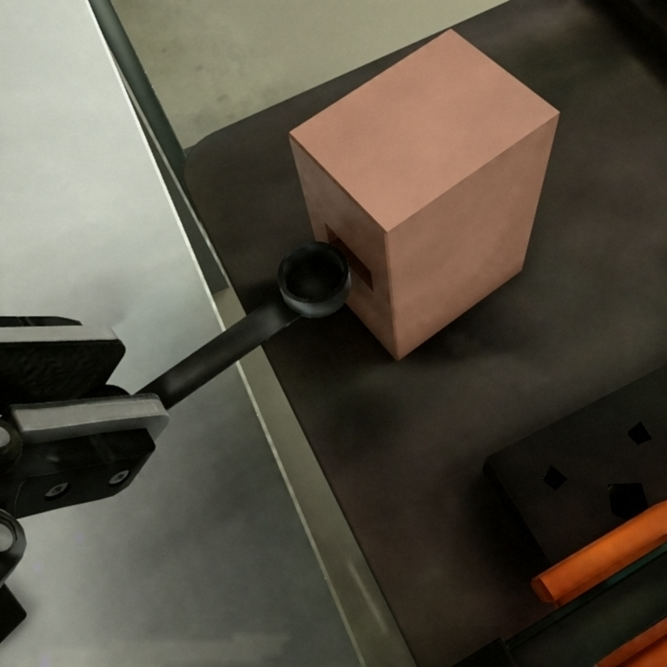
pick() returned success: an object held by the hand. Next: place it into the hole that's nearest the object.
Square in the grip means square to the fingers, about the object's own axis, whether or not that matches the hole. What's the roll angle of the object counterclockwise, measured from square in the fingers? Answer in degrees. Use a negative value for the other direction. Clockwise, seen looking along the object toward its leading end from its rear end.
-1.5
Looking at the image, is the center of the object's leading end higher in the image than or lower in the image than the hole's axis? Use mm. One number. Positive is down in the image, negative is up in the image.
0
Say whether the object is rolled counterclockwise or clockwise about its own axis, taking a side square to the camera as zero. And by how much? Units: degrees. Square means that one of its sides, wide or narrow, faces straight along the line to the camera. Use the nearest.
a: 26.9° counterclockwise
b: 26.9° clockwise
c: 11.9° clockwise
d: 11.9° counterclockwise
a
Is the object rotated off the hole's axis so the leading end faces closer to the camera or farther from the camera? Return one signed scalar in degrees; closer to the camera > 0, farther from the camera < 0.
-0.3
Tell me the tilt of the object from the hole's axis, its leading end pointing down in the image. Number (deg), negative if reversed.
-0.7
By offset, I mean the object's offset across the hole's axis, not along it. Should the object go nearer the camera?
Yes
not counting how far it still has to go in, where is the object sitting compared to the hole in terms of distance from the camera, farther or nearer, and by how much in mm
farther, 2 mm
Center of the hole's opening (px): (349, 257)
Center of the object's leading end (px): (342, 259)
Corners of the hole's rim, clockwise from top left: (324, 221), (370, 271), (373, 292), (329, 243)
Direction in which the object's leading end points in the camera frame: [0.79, -0.58, 0.17]
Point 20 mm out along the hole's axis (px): (287, 299)
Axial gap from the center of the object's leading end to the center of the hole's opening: 1 mm
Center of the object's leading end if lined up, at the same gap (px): (345, 259)
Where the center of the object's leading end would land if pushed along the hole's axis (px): (346, 256)
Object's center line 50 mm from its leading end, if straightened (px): (186, 368)
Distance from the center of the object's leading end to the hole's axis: 2 mm
